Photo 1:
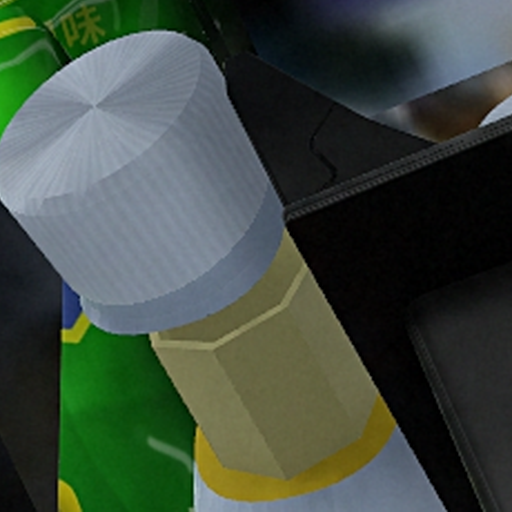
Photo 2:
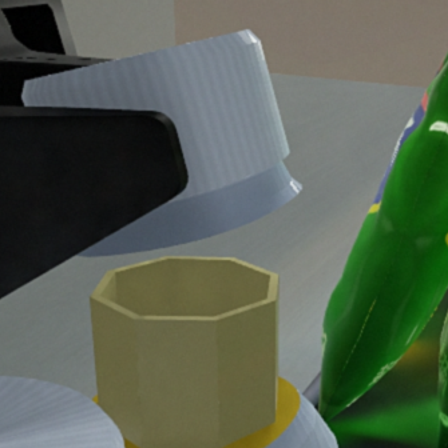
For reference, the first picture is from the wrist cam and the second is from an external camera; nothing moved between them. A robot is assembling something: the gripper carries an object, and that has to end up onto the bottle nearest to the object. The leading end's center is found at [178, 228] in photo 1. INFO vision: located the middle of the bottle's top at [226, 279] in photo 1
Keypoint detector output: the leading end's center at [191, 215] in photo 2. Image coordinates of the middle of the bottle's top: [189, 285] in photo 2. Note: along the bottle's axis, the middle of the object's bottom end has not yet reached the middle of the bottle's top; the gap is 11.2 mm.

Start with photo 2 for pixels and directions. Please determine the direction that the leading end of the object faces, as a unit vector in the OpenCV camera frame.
[0.21, 0.92, 0.33]
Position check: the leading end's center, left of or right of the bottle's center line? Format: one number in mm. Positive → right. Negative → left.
0.7
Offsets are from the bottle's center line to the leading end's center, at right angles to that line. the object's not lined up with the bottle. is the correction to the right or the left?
to the left
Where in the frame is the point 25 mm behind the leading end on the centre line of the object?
[143, 63]
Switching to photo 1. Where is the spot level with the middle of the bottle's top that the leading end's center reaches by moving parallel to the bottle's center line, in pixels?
[211, 287]
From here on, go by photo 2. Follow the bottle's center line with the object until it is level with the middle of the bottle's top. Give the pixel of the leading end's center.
[193, 279]
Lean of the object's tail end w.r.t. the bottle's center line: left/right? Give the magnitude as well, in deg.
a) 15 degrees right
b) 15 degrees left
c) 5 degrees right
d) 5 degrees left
b
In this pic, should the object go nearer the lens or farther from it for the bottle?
Nearer
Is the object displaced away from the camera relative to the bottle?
Yes
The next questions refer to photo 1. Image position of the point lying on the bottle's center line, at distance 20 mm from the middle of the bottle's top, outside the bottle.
[166, 173]
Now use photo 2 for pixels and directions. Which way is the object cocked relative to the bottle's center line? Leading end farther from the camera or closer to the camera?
Closer
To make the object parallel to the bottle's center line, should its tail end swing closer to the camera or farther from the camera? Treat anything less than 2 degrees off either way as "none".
Closer
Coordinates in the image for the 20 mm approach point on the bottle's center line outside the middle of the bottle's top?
[185, 167]
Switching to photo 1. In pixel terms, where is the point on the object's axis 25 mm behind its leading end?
[99, 113]
